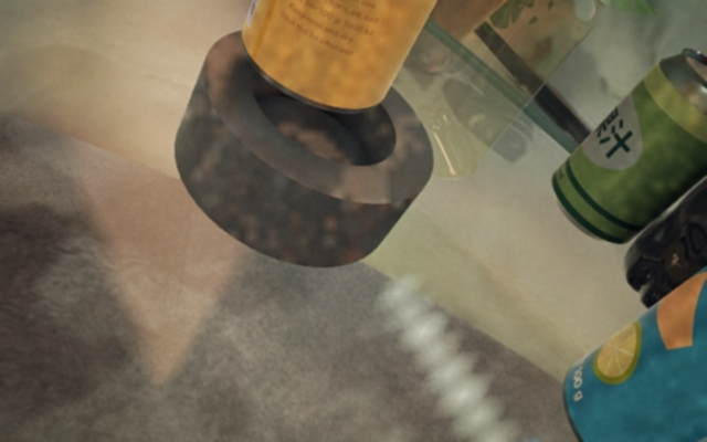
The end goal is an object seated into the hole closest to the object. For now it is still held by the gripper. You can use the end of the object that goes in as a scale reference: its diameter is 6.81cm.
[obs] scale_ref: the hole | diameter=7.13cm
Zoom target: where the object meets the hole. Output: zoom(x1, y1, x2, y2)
zoom(110, 0, 470, 360)
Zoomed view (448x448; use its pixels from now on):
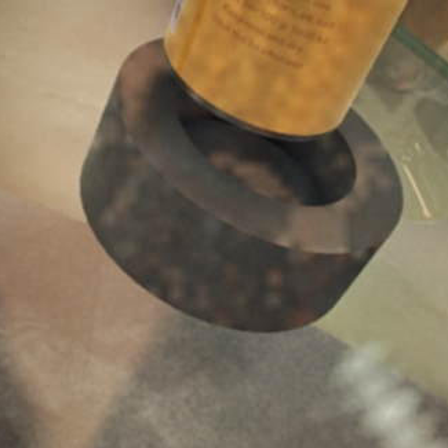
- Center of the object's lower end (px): [255, 79]
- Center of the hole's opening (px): [270, 134]
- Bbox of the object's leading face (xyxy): [161, 22, 342, 142]
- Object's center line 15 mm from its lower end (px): [271, 43]
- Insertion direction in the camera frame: [-0.45, 0.64, 0.63]
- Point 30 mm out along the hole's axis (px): [307, 67]
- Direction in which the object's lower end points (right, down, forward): [-0.40, 0.67, 0.62]
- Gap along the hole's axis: 13 mm
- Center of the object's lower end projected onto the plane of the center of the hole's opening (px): [240, 107]
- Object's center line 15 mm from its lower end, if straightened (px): [273, 44]
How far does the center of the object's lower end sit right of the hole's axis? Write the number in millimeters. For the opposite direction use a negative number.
-14
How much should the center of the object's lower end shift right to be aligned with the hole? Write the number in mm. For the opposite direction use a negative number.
14
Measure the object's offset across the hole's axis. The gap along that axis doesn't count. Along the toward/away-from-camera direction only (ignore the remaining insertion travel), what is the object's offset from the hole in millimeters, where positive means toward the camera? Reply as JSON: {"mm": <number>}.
{"mm": -6}
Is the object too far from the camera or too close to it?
Too far from the camera, by 6 mm.
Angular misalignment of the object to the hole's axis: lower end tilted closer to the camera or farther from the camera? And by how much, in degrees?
1° closer
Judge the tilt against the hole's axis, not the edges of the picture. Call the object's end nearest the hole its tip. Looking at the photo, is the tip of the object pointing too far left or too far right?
It's pointing too far right.
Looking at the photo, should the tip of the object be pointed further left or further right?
It should be pointed further left.
